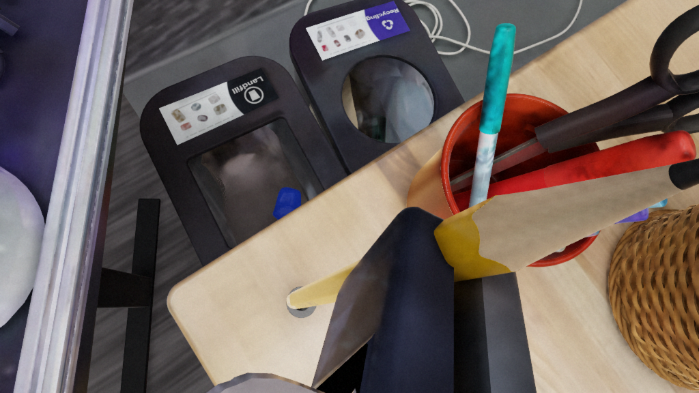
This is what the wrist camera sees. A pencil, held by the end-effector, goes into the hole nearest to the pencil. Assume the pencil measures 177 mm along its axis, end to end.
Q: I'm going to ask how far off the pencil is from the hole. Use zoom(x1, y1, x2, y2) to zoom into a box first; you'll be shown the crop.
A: zoom(250, 240, 350, 340)
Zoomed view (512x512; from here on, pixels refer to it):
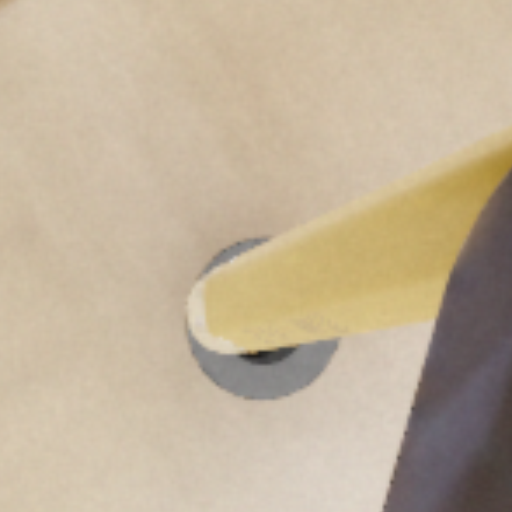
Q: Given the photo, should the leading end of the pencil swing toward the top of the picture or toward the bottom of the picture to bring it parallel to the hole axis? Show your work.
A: Leading end at [228, 309]
50 mm back along its center line: [331, 275]
If it were straight, that would be at [247, 312]
The difference has a component of 36.7 px toward the top of the picture
At about 15.63 px/mm, that's 36.7 / 15.63 = 2.3 mm
Its tail end leans asin(2.3 / 50) = 3° that way, so its leading end points toward the bottom of the picture
Answer: up
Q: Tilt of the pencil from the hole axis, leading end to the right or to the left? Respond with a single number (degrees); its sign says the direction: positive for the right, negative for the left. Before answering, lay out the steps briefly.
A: Leading end at [228, 309]
50 mm back along its center line: [331, 275]
If it were straight, that would be at [247, 312]
The difference has a component of 84.0 px to the right
At about 15.12 px/mm, that's 84.0 / 15.12 = 5.6 mm
Its tail end leans asin(5.6 / 50) = 6° that way, so its leading end points to the left
Answer: -6
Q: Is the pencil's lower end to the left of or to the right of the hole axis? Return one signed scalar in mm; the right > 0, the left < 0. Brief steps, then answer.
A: Leading end at [228, 309], hole at [265, 317]
Gap along the axis ≈ 33.7 mm
Pushed straight in, it lands at [221, 308]
Its miss has a component of 44.3 px to the left
Scale that way ≈ 9.63 px/mm
Offset = 44.3 / 9.63 = 4.6 mm
Answer: -4.6
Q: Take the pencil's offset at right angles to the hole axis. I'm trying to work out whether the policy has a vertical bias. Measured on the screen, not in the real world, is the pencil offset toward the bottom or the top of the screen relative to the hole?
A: Top
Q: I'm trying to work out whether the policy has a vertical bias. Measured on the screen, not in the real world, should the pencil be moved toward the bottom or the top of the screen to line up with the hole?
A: Bottom
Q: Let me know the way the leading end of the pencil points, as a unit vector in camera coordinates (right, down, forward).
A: [-0.26, 0.28, 0.92]
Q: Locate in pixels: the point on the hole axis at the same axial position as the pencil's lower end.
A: [280, 320]
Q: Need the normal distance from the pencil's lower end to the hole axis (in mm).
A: 4.7 mm
